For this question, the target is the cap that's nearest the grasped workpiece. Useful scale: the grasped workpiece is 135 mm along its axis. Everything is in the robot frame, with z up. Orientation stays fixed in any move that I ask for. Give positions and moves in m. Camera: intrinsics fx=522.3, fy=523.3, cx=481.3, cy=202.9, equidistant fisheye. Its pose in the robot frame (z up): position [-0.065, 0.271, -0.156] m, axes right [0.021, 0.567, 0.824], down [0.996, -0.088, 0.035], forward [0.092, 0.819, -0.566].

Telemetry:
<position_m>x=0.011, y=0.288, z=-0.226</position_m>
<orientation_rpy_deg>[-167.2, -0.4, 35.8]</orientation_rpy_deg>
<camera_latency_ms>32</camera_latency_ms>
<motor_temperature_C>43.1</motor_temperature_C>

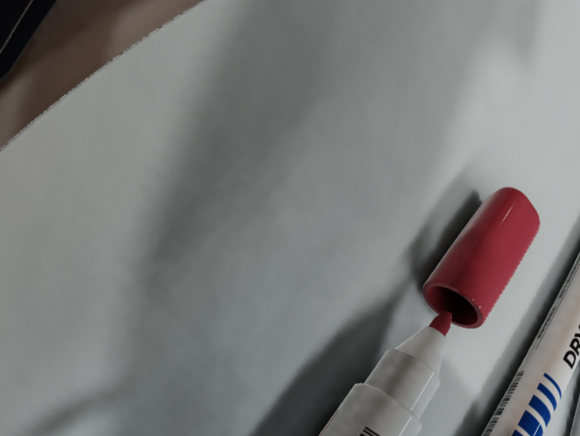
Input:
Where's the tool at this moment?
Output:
x=0.011, y=0.288, z=-0.226
